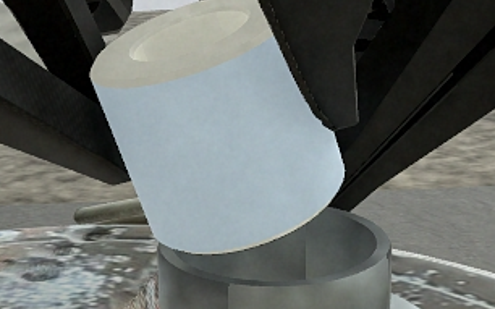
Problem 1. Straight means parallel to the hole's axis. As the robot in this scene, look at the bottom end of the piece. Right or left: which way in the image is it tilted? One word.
right
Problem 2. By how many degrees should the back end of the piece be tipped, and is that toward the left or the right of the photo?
16°, toward the right.
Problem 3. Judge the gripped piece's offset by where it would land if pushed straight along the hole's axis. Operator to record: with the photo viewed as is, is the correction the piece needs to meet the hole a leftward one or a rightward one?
Rightward
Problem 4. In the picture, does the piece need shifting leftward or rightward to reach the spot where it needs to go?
It needs shifting rightward.
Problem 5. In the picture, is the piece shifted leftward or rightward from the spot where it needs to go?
It's shifted leftward.
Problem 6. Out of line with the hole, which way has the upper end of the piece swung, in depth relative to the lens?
Toward the lens
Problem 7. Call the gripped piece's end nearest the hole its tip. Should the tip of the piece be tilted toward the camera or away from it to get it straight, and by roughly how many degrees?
Toward the camera, 8°
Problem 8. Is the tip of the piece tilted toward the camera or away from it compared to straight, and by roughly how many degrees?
Away from the camera, 8°
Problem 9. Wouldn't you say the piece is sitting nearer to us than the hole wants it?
No
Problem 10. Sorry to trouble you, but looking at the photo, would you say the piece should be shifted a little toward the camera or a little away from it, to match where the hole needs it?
toward
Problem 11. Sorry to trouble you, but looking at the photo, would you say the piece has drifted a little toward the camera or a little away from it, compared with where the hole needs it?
away
